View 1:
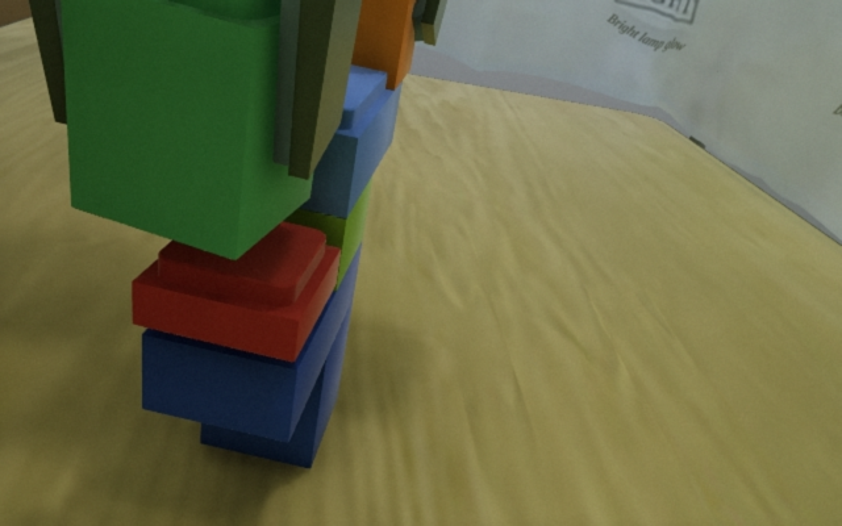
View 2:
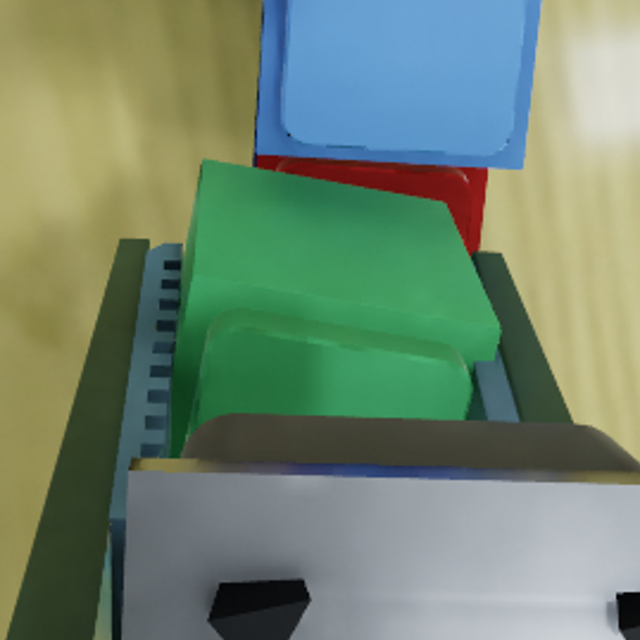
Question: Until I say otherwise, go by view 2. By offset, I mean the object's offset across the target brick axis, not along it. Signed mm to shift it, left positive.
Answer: -9 mm

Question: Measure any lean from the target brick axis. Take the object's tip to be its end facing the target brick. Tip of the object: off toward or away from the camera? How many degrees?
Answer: Toward, 1.6°

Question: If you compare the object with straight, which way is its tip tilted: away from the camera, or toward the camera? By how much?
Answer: Toward the camera, 1.6 degrees

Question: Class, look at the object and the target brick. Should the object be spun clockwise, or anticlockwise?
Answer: anticlockwise

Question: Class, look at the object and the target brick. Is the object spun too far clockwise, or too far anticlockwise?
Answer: clockwise

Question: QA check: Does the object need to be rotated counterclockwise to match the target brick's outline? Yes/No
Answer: Yes

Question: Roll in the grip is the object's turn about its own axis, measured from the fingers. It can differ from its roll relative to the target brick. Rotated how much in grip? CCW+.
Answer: -8.5°
